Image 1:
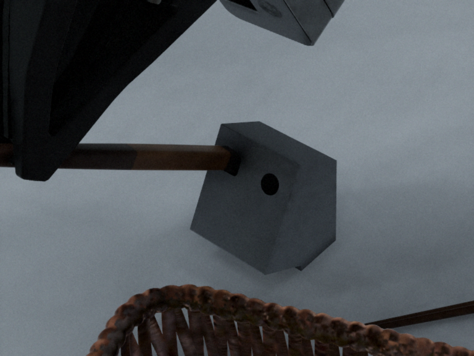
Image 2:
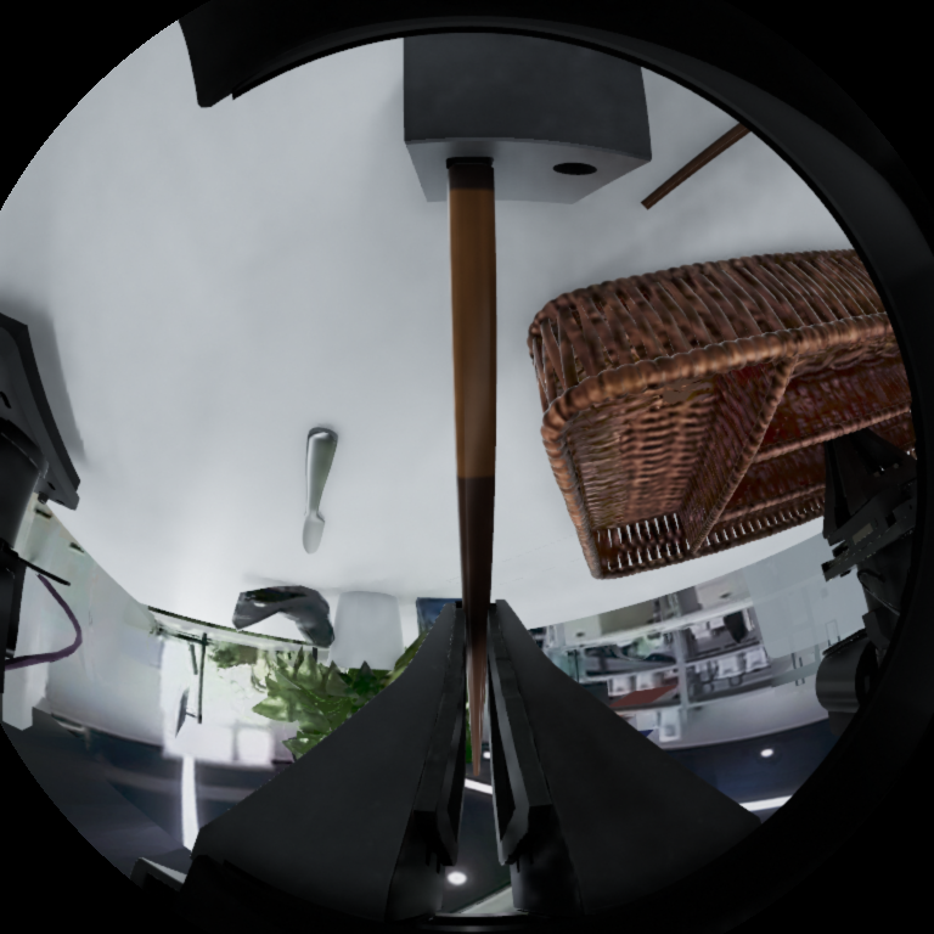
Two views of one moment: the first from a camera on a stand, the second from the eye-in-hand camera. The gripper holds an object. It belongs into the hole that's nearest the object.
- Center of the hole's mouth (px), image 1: [231, 163]
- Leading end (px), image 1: [229, 157]
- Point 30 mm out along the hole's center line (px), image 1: [179, 169]
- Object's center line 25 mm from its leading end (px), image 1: [187, 157]
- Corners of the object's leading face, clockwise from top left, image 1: [226, 144], [240, 153], [232, 171], [218, 162]
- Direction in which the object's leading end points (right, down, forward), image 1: [0.60, -0.01, 0.80]
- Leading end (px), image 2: [469, 168]
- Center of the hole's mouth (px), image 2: [469, 163]
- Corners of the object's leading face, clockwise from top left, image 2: [449, 160], [495, 162], [488, 176], [446, 175]
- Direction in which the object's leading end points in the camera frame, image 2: [-0.02, -0.91, -0.41]
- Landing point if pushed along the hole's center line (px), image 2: [469, 159]
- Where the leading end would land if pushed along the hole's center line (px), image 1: [232, 157]

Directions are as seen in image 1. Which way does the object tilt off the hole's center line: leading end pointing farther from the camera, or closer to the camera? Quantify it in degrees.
1° farther

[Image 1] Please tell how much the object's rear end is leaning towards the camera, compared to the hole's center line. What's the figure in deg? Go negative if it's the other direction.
+1

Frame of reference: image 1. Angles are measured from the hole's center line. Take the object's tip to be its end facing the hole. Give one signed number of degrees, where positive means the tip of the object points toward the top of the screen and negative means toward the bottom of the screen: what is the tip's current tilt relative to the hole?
-4

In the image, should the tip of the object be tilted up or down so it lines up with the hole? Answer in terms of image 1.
up

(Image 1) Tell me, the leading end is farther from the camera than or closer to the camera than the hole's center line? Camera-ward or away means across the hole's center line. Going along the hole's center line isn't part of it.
Closer

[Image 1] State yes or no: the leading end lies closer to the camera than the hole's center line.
Yes

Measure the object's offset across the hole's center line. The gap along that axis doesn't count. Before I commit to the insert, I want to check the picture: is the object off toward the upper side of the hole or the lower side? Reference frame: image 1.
It's off toward the upper side in the picture.

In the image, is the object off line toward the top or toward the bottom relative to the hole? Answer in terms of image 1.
Toward the top

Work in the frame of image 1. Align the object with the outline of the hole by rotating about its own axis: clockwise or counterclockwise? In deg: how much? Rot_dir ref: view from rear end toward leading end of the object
5° counterclockwise

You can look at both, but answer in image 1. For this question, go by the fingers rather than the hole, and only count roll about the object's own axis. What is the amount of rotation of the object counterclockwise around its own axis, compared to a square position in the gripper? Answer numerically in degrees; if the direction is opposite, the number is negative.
-6

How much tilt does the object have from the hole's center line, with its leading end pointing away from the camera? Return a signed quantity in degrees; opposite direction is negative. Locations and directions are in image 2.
+4

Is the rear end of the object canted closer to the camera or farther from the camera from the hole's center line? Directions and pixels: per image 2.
Closer
